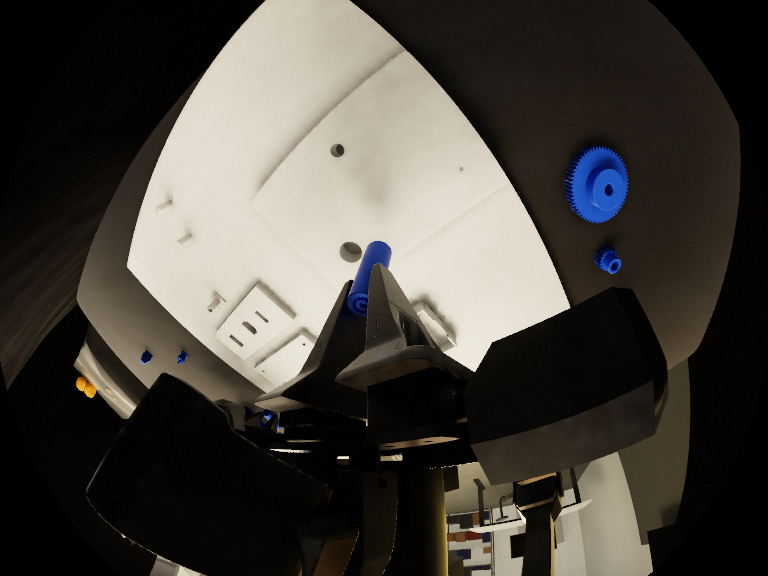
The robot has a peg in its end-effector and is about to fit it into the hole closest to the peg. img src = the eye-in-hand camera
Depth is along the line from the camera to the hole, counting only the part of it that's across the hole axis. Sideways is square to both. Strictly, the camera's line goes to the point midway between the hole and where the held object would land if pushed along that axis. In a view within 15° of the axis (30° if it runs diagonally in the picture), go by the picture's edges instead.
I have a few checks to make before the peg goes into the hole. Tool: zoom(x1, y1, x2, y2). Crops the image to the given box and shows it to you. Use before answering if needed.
zoom(310, 160, 470, 320)
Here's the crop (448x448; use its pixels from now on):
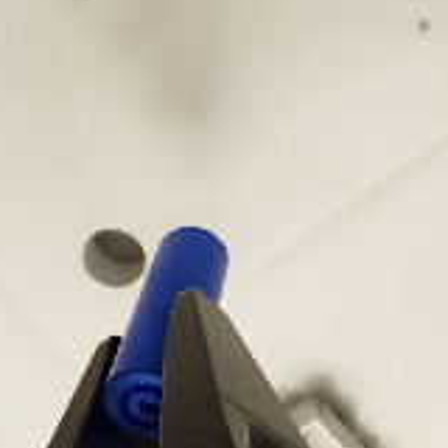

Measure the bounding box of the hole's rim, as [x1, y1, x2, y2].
[82, 228, 145, 287]

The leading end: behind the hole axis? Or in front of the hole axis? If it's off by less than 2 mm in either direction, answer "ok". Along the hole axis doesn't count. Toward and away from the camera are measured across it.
in front

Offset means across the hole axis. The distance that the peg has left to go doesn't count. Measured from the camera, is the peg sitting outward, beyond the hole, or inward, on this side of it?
Inward

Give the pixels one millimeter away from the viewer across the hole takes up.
3.4

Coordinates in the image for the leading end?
[193, 257]

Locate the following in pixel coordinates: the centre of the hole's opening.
[113, 258]

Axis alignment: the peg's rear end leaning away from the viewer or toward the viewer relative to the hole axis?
away

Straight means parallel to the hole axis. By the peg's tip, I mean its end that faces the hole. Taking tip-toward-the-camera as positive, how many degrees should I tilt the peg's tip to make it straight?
-6 degrees

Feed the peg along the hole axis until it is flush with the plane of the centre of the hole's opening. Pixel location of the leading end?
[203, 217]

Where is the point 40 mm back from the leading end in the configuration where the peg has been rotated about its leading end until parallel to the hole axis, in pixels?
[167, 356]

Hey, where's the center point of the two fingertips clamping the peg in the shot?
[162, 330]

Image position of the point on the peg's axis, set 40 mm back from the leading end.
[157, 374]

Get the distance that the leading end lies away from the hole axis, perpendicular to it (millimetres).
26.5 mm
